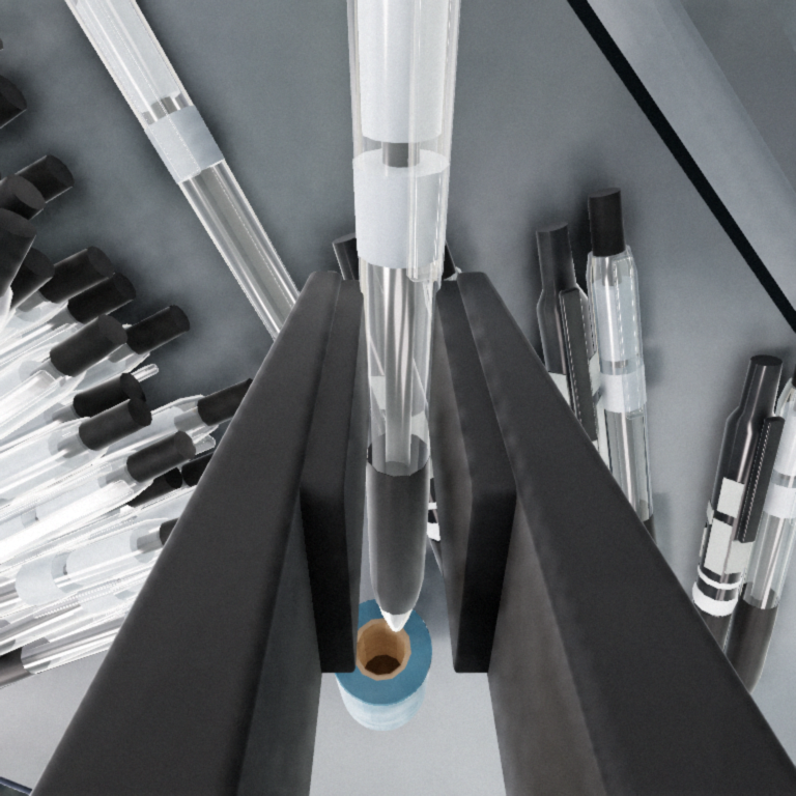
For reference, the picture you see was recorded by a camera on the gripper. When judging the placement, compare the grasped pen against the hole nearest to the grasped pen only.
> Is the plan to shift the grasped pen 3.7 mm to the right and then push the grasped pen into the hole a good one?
Not yet. That move goes the wrong way. Tilt the grasped pen's tail end 10° nearer to the camera, pivoting on its leading end. Shift the grasped pen 3.7 mm to the left. Then slide it straight in.
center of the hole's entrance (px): [381, 648]
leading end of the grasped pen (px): [396, 627]
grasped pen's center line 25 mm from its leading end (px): [396, 565]
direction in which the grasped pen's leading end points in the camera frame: [-0.01, 0.77, 0.64]
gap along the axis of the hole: 15.8 mm
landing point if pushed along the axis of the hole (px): [396, 647]
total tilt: 10°
